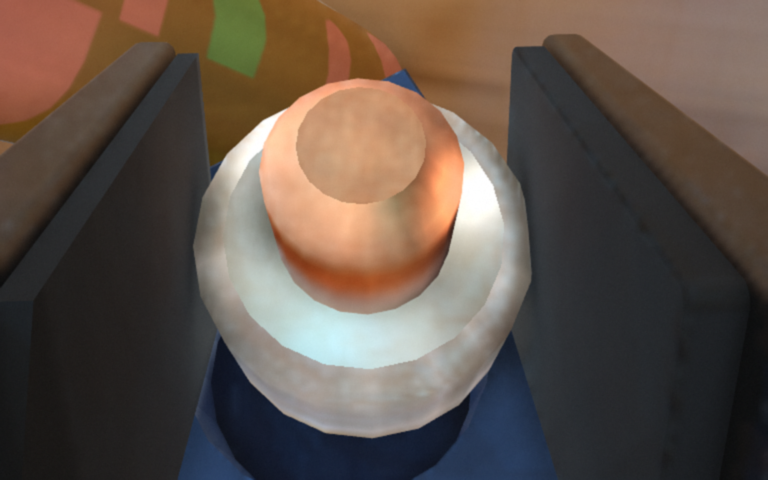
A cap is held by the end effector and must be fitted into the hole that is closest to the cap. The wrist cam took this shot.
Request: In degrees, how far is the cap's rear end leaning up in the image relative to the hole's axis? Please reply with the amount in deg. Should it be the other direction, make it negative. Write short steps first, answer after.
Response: Leading end at (366, 293)
30 mm back along its center line: (362, 179)
If it were straight, that would be at (362, 186)
The difference has a component of 7.1 px up in the image
At about 11.87 px/mm, that's 7.1 / 11.87 = 0.6 mm
Its rear end leans asin(0.6 / 30) = 1° that way, so its leading end points down in the image
Answer: 1

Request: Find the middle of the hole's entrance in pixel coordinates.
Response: (335, 340)

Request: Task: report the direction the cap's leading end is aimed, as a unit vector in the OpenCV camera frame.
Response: [-0.01, 0.35, 0.94]

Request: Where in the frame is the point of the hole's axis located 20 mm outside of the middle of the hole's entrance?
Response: (326, 294)

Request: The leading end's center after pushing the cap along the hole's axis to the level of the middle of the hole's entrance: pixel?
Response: (366, 317)
